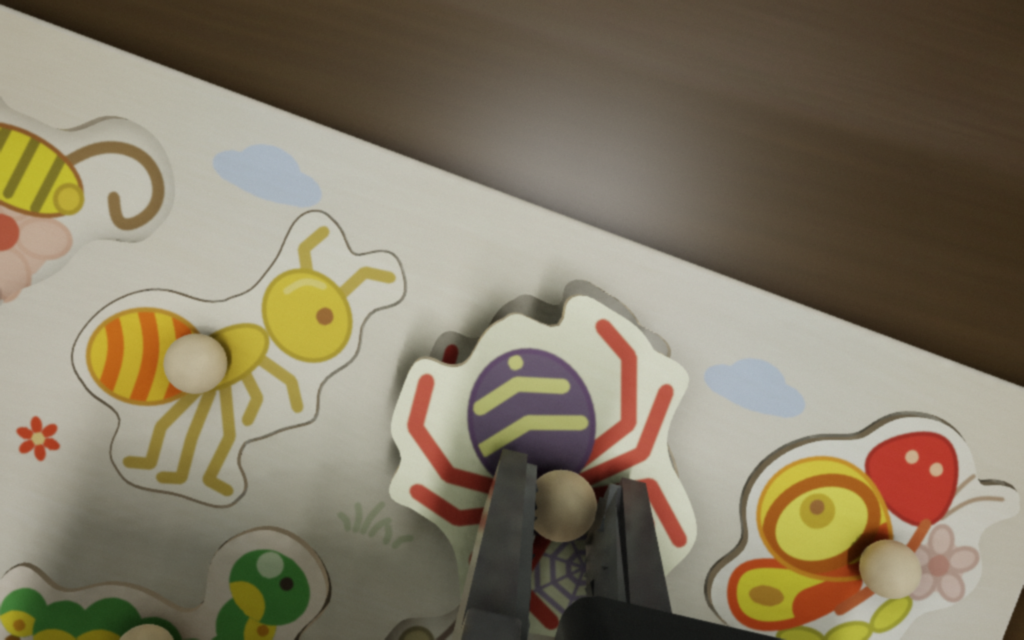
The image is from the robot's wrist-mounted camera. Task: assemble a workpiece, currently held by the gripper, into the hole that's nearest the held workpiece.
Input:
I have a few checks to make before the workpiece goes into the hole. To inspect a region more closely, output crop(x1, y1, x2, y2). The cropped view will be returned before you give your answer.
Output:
crop(310, 120, 830, 640)
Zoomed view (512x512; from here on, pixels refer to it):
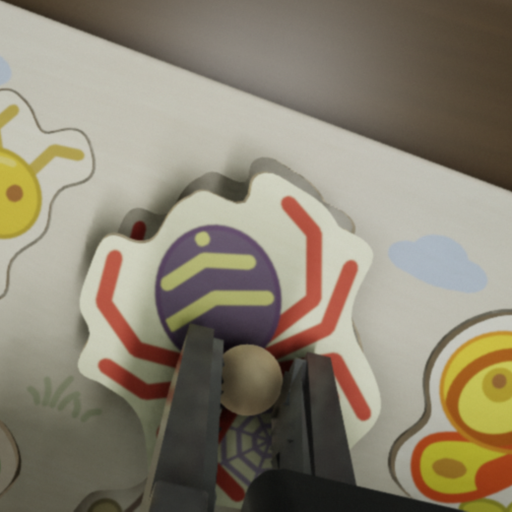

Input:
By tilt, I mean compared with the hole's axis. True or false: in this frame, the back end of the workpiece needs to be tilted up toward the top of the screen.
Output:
True

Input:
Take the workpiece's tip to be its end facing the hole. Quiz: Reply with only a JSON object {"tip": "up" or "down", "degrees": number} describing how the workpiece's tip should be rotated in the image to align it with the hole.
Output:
{"tip": "down", "degrees": 3}

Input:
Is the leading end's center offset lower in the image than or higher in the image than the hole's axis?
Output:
lower

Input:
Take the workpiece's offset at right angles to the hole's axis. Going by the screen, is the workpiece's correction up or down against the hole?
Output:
The correction is up on the screen.

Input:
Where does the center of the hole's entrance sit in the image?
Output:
[242, 304]

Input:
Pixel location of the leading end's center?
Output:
[237, 341]

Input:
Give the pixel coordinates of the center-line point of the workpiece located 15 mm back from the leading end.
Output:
[246, 364]

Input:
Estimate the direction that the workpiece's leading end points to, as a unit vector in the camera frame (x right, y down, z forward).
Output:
[-0.06, -0.11, 0.99]

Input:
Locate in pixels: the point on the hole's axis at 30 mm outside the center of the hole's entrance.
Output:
[257, 332]

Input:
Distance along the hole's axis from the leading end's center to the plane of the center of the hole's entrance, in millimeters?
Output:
Can't tell exactly from nearly end-on: roughly 14 to 35 mm. A side view would help.

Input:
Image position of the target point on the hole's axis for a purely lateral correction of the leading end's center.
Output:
[257, 332]

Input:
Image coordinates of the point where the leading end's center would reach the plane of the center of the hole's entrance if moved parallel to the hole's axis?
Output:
[225, 311]
